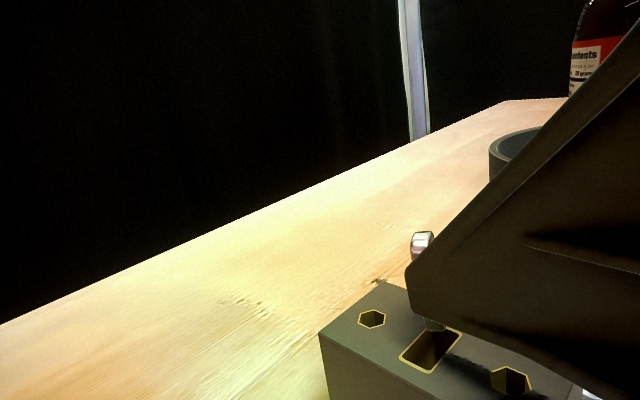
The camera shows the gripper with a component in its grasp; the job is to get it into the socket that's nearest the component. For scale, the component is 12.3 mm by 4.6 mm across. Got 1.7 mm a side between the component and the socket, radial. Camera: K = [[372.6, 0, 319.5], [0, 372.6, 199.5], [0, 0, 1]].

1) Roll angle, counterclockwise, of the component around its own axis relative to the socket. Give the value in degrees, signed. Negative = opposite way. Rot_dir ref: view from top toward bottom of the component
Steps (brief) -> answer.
Across its bottom, its midline runs from (429, 323) to (447, 323)
Matched to the socket, that would run from (430, 321) to (446, 326)
So it's rolled about 24° counterclockwise
Answer: 24
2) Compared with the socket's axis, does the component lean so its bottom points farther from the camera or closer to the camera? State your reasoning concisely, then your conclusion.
If it were straight, the component would be seen about 52° from end-on
It's seen about 57° from end-on
Its top leans 57 - 52 = 5° farther from the camera, so its bottom points closer to the camera
Answer: Closer
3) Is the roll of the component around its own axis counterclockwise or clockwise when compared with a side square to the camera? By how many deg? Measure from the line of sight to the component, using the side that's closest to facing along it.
12° clockwise
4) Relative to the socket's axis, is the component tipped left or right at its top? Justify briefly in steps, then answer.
Bottom at (438, 323)
20 mm back along its center line: (424, 255)
If it were straight, that would be at (434, 257)
The difference has a component of 9.8 px left
At about 4.11 px/mm, that's 9.8 / 4.11 = 2.4 mm
Its top leans asin(2.4 / 20) = 7° that way, so its bottom points right
Answer: Left
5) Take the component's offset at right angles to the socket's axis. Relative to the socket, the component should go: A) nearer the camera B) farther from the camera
A
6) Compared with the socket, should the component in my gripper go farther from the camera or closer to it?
It should go closer to the camera.
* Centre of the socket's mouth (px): (431, 345)
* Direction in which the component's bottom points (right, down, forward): [0.24, 0.95, 0.21]
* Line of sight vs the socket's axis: 49°
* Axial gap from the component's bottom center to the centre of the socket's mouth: 2.1 mm
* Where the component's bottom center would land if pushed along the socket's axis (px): (438, 330)
